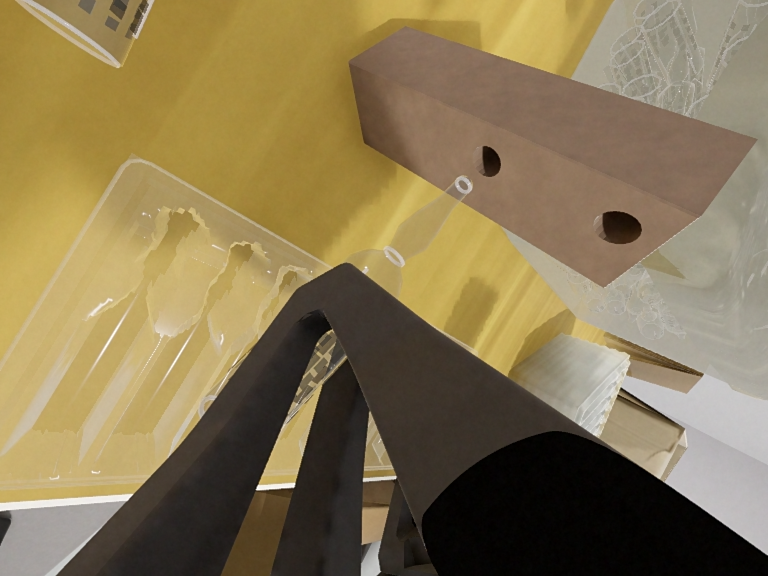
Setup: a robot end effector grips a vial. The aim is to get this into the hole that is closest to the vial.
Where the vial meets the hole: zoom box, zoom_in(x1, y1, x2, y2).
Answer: zoom_in(360, 130, 520, 290)
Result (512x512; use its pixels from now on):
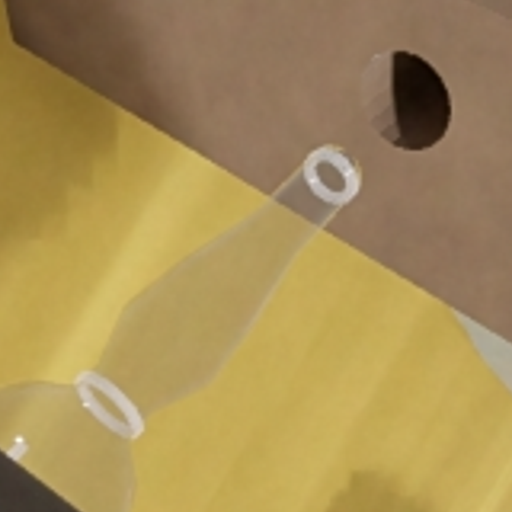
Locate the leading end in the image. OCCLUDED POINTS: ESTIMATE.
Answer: [351, 155]
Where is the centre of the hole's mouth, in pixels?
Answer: [404, 102]
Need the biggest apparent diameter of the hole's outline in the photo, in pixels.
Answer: 105 px
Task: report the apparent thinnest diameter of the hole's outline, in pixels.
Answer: 84 px
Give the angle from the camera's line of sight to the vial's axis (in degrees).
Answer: 50.2 degrees
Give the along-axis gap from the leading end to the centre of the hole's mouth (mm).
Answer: 4 mm
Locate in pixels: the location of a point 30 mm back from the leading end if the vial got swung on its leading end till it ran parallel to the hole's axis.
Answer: [108, 367]
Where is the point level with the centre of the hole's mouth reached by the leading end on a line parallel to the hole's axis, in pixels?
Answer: [380, 129]
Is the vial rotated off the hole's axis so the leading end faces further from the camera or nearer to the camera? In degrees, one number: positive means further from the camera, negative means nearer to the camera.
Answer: -0.5
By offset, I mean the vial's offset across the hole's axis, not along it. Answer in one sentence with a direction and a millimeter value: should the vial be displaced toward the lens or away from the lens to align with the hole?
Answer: It should be displaced 4 mm toward the lens.
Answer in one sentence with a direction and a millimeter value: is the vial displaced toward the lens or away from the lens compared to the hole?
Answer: It is displaced 4 mm away from the lens.
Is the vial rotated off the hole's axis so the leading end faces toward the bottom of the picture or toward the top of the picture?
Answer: Up
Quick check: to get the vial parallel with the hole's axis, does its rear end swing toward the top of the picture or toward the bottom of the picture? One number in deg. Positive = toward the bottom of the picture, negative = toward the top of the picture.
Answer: -4.1
